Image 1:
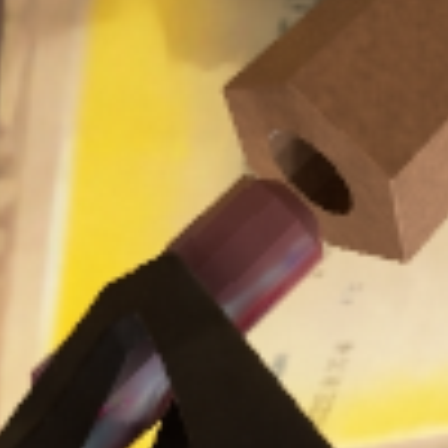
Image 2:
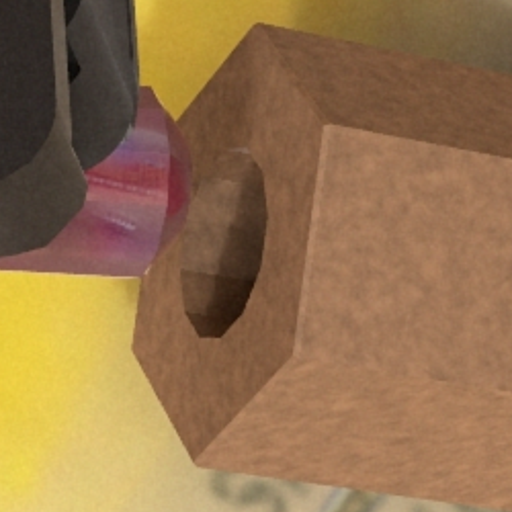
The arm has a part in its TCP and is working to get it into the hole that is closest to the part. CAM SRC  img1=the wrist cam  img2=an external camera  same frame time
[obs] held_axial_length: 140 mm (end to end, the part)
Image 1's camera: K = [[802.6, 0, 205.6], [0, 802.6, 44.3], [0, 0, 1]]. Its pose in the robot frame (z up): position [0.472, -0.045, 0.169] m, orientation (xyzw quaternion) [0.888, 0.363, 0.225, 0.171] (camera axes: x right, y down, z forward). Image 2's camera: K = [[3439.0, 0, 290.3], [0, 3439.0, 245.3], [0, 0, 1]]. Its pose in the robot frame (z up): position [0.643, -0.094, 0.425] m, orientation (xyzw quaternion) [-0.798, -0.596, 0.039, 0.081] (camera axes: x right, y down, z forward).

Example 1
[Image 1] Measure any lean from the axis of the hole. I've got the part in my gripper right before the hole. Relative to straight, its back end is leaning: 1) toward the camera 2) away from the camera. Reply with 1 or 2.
2
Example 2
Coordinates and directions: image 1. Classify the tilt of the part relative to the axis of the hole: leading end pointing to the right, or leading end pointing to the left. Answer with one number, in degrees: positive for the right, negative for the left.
2
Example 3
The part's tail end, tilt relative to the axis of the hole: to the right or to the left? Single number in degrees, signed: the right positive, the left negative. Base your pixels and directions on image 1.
-2
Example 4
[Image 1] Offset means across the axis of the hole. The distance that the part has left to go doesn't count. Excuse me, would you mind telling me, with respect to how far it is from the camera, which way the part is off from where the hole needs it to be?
Too near the camera
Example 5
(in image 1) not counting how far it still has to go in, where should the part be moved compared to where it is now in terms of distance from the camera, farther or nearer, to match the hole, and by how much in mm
farther, 7 mm
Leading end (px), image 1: (296, 204)
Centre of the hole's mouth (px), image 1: (309, 173)
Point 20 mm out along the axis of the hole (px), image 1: (239, 243)
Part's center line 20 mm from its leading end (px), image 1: (216, 280)
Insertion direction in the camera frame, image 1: [0.70, -0.58, 0.41]
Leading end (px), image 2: (174, 185)
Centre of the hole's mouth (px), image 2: (222, 242)
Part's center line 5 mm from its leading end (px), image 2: (129, 182)
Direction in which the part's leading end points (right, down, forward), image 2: [0.94, 0.06, 0.34]
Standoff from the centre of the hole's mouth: 9 mm
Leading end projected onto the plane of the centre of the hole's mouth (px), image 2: (252, 199)
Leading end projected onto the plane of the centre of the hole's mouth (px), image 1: (329, 171)
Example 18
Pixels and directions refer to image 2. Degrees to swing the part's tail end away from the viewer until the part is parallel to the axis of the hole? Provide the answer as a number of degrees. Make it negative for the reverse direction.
-5
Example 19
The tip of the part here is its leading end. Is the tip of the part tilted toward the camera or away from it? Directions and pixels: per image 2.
toward
